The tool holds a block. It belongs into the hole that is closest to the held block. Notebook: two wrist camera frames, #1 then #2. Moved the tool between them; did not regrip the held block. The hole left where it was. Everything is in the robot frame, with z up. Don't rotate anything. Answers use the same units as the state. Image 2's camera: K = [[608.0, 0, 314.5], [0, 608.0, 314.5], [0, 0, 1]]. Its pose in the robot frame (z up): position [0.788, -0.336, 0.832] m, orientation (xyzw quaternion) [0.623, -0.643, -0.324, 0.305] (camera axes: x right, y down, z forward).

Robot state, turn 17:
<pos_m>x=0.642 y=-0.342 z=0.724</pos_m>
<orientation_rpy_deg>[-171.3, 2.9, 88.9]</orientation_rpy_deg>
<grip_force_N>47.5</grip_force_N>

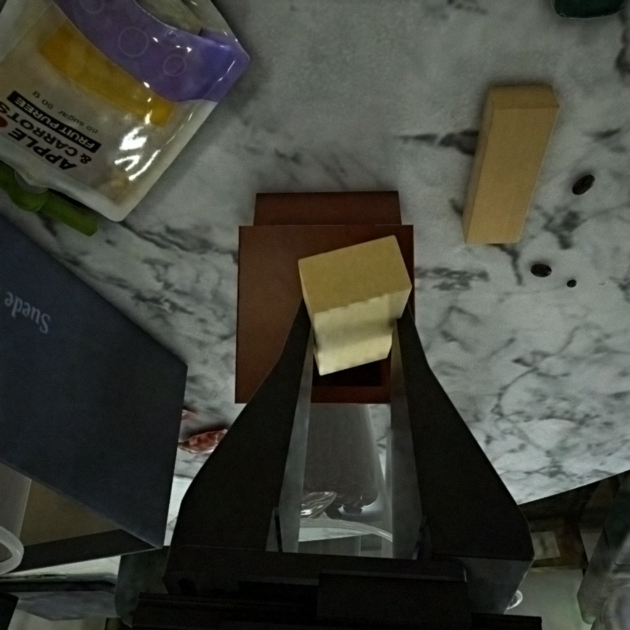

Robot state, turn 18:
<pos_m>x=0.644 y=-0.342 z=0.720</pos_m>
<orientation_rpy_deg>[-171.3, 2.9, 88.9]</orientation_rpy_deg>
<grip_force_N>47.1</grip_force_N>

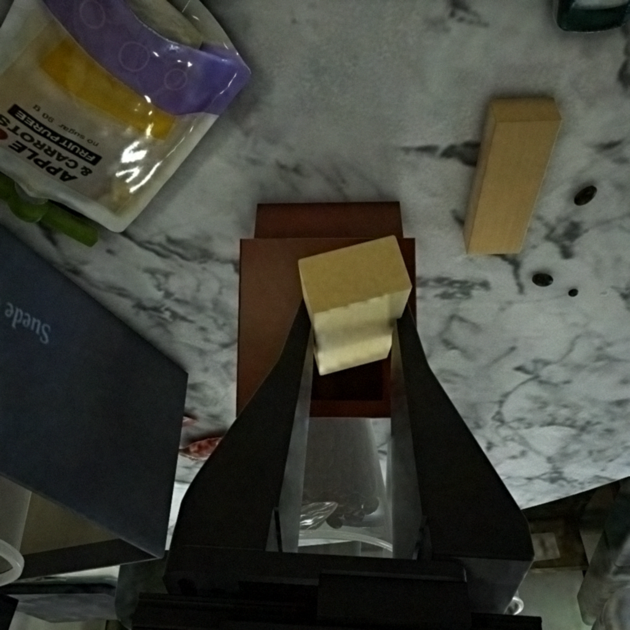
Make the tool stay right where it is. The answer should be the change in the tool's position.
x=0.000 y=0.000 z=0.000
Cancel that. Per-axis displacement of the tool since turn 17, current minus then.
x=0.002 y=0.000 z=-0.004
